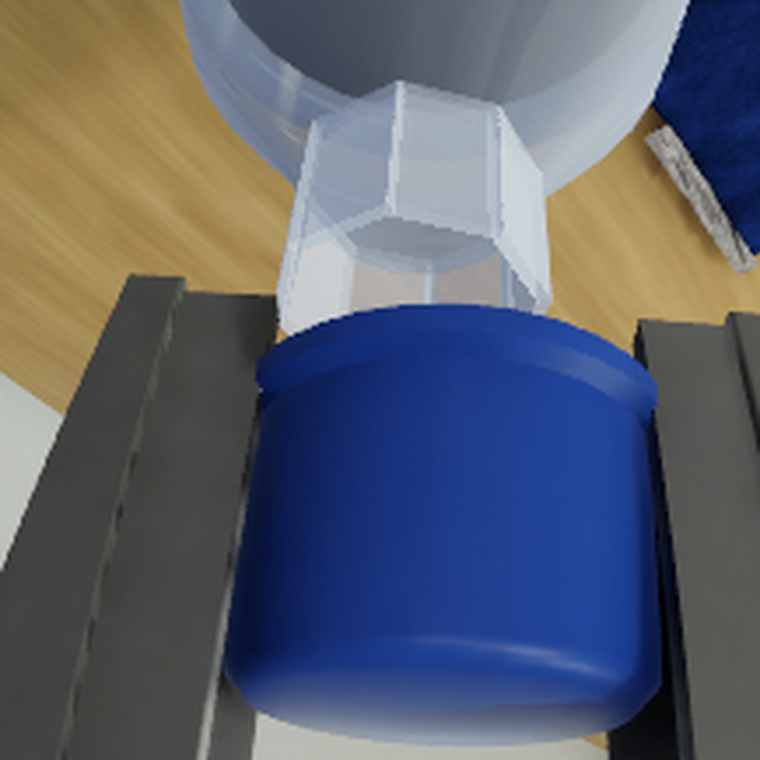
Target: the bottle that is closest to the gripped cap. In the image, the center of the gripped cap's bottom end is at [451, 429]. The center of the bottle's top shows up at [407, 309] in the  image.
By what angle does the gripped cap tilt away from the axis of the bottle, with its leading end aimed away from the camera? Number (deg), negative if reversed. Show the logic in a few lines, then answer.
Leading end at [451, 429]
20 mm back along its center line: [441, 676]
If it were straight, that would be at [443, 667]
The difference has a component of 10.1 px away from the camera
At about 4.74 px/mm, that's 10.1 / 4.74 = 2.1 mm
Its tail end leans asin(2.1 / 20) = 6° that way, so its leading end points toward the camera
So: -6
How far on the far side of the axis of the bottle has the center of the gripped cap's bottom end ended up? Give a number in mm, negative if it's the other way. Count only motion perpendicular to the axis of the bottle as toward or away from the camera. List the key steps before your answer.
Leading end at [451, 429], bottle at [407, 309]
Gap along the axis ≈ 18.9 mm
Pushed straight on, it lands at [455, 261]
Its miss has a component of 50.3 px toward the camera
Scale that way ≈ 7.19 px/mm
Offset = 50.3 / 7.19 = 7.0 mm
So: -7.0
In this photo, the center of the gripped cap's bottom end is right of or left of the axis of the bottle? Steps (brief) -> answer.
Leading end at [451, 429], bottle at [407, 309]
Gap along the axis ≈ 18.9 mm
Pushed straight on, it lands at [455, 261]
Its miss has a component of 45.4 px right
Scale that way ≈ 10.47 px/mm
Offset = 45.4 / 10.47 = 4.3 mm
So: right
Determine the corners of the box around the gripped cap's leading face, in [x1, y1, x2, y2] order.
[239, 303, 663, 513]
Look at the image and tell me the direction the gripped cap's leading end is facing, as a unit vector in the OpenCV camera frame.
[0.05, -0.86, 0.51]
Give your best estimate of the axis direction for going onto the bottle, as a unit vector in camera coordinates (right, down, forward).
[0.05, -0.80, 0.60]
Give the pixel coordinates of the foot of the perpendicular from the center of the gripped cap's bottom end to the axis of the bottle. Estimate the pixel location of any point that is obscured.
[396, 473]
